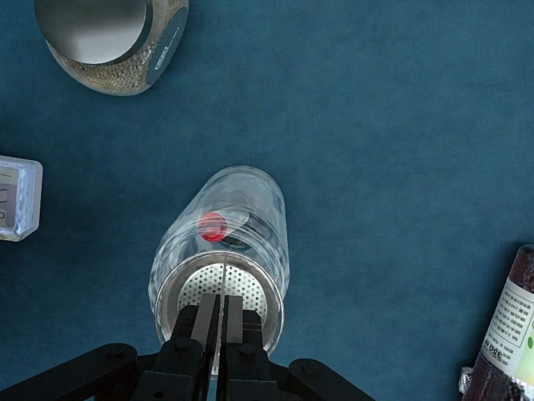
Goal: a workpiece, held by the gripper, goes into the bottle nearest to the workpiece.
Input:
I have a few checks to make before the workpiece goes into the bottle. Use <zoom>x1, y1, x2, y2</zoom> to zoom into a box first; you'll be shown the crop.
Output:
<zoom>130, 141, 390, 401</zoom>
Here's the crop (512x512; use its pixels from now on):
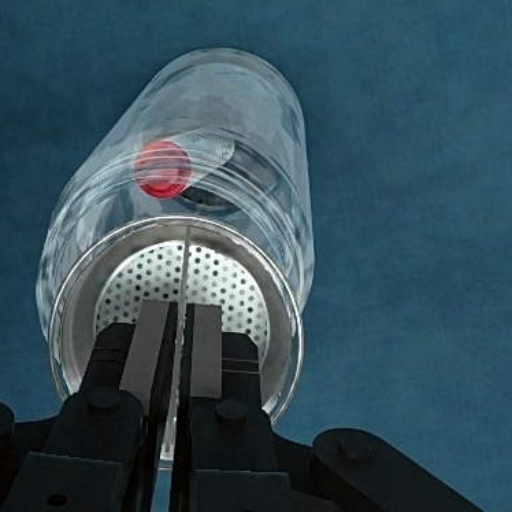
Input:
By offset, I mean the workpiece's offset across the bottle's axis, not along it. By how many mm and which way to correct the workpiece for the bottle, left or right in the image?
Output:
4.9 mm left
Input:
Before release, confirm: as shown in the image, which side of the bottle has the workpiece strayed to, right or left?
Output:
Right
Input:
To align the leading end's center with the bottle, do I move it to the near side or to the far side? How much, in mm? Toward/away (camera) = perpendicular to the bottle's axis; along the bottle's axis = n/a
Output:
0.4 mm to the near side
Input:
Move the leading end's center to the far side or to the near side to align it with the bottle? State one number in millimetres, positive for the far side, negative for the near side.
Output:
-0.4
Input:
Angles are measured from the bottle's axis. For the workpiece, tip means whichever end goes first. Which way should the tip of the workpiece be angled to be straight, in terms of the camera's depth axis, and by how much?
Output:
Toward the camera, 12°
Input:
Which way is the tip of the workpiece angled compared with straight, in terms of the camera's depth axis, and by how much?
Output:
Away from the camera, 12°
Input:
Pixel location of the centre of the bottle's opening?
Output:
(167,299)
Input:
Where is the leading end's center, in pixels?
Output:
(181,330)
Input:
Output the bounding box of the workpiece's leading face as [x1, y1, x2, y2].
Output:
[77, 225, 285, 435]
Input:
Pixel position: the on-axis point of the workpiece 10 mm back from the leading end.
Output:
(176,339)
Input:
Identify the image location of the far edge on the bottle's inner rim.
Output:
(136,406)
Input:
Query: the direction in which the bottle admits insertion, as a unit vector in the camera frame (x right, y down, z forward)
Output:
[0.02, -0.19, 0.98]
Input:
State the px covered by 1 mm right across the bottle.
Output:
4.5
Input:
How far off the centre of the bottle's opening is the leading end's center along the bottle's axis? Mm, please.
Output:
13.7 mm
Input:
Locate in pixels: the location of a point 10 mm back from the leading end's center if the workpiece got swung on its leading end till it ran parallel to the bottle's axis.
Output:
(176,349)
